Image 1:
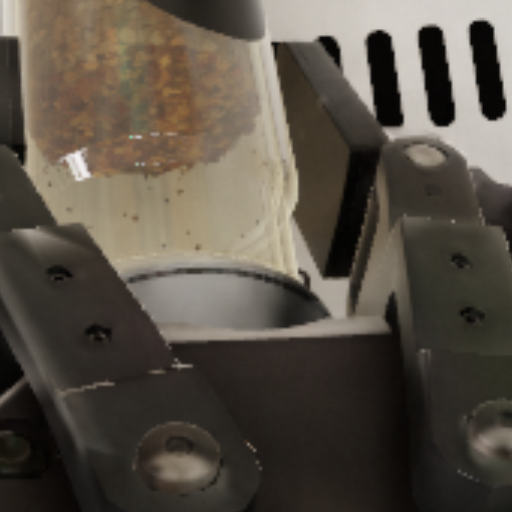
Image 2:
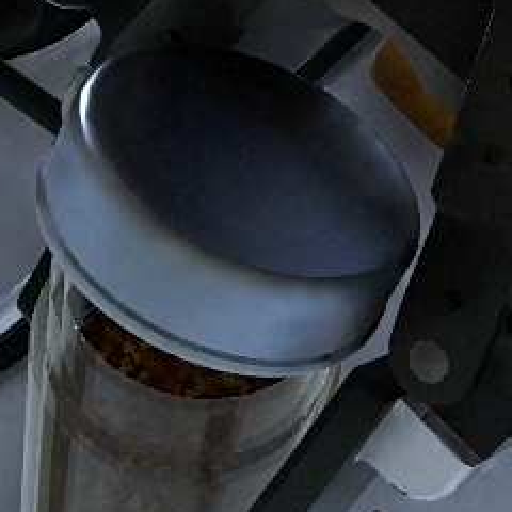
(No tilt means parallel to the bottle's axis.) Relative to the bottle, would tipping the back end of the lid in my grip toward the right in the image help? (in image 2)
No
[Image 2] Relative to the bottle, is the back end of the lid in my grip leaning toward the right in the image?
Yes
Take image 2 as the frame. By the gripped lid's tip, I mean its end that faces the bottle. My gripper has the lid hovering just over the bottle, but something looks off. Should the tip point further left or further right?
Further right.
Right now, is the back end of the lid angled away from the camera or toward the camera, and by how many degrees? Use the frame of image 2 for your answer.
Away from the camera, 16 degrees
